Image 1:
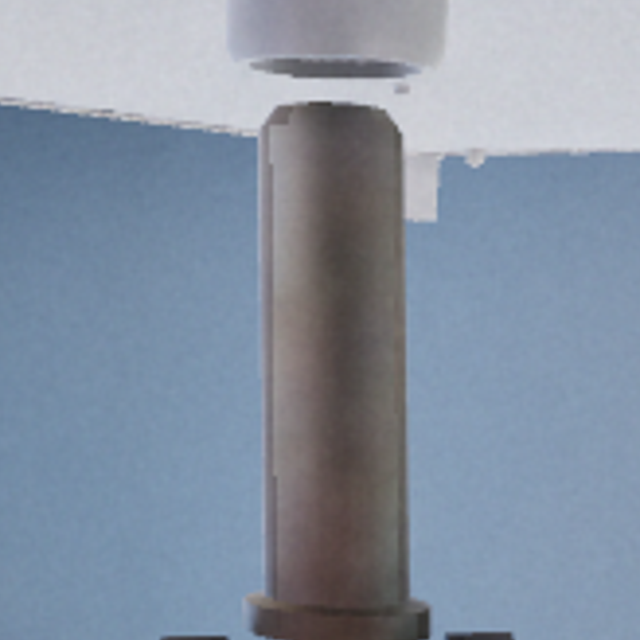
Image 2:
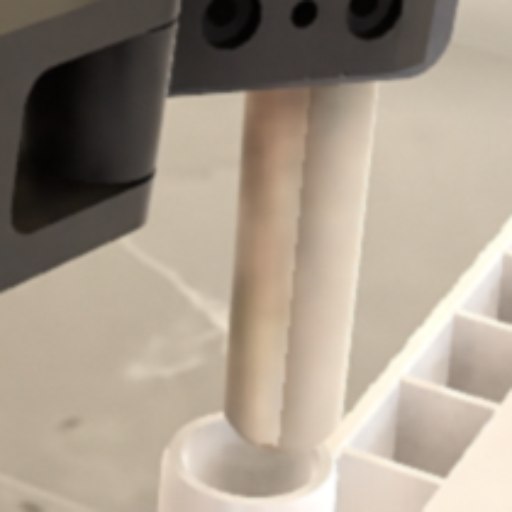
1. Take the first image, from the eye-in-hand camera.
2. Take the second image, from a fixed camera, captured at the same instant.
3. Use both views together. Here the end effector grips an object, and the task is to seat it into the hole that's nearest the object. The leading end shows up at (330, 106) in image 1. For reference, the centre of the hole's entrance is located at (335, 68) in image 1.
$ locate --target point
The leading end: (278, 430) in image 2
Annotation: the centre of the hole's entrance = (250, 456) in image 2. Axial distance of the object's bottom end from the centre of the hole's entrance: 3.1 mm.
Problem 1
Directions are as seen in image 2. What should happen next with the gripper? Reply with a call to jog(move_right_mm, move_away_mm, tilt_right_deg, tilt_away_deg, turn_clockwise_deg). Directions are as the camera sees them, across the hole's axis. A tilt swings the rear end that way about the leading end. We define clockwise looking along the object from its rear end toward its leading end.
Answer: jog(-2.9, -1.3, 0, -1, 0)

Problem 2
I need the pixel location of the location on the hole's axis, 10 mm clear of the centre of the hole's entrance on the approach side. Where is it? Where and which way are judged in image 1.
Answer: (332, 179)

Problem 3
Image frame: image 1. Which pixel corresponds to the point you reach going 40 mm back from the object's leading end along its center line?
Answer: (322, 523)

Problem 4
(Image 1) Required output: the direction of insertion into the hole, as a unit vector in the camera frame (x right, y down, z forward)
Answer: [0.03, -0.99, -0.15]

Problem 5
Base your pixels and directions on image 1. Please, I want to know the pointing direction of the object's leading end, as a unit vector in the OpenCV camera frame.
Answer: [0.02, -0.99, -0.15]

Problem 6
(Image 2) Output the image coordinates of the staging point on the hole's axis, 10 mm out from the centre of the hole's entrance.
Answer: (256, 383)

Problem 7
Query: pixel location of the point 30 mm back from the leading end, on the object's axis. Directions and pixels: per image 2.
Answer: (300, 200)

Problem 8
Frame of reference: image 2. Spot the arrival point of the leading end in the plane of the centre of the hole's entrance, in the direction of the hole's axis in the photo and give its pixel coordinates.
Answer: (276, 452)

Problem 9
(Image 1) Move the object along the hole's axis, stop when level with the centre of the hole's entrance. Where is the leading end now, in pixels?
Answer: (331, 73)

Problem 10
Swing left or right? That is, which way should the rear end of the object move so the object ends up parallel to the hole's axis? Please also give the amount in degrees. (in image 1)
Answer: 0°
